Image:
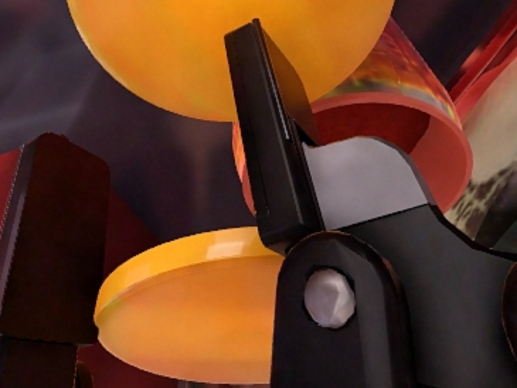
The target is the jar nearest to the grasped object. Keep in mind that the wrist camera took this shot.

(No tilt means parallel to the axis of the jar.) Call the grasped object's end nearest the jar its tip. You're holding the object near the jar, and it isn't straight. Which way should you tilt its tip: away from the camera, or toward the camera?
away

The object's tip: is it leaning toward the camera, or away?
toward

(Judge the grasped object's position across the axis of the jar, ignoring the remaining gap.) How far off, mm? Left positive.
28.0 mm

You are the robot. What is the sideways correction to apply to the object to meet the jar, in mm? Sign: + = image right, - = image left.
+28.0 mm
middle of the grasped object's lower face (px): [256, 310]
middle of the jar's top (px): [353, 184]
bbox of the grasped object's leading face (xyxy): [98, 226, 419, 361]
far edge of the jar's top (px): [358, 248]
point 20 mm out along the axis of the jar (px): [376, 255]
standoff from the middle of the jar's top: 0.0317 m
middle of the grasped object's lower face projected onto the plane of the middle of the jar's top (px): [250, 186]
